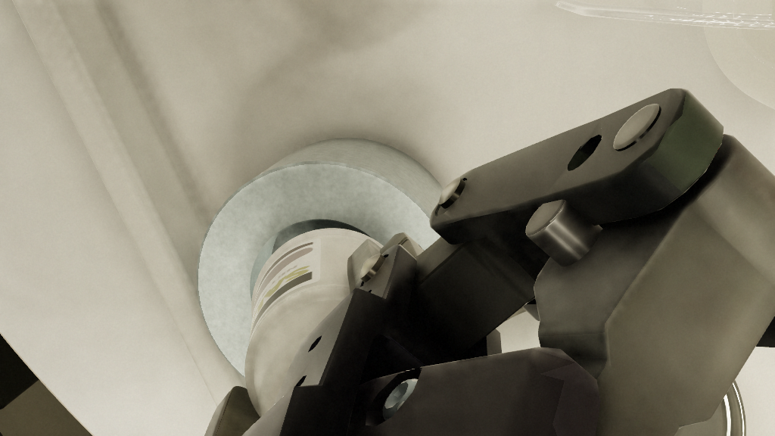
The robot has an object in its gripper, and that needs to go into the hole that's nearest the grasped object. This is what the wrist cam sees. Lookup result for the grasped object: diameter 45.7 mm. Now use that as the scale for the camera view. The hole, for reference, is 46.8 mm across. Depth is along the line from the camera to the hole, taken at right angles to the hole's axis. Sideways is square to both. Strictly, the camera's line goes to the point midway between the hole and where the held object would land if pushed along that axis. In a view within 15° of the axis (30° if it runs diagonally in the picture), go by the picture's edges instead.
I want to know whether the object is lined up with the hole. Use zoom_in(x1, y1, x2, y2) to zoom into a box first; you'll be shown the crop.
zoom_in(160, 146, 450, 436)
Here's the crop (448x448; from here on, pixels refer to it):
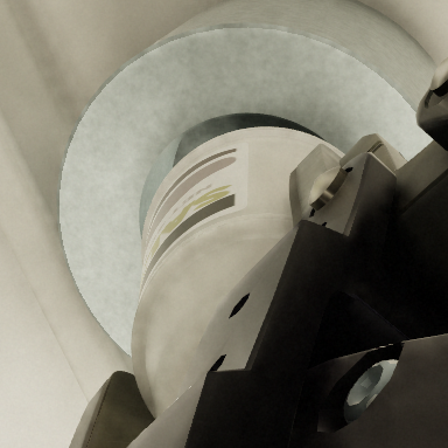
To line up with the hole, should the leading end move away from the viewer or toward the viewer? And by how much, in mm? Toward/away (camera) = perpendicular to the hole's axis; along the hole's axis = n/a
away, 3 mm
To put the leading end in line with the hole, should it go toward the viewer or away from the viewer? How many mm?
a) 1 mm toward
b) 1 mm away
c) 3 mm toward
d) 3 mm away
d
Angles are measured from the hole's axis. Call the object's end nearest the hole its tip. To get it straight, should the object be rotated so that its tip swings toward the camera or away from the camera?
Toward the camera
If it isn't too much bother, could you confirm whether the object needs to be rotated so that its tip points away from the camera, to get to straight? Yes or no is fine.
No
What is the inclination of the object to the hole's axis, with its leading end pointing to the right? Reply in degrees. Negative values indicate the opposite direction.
-8
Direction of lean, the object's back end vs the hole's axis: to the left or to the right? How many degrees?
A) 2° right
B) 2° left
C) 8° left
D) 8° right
D
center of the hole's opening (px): (254,227)
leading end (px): (266,246)
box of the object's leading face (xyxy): [144, 126, 387, 361]
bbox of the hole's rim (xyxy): [139, 113, 371, 335]
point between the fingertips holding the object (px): (260,310)
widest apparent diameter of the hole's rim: 237 px
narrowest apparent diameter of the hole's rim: 217 px
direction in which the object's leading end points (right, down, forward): [-0.08, -0.17, 0.98]
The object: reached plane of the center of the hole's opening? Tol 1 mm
no
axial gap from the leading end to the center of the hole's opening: 11 mm
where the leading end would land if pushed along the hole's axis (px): (277,225)
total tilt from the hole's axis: 13°
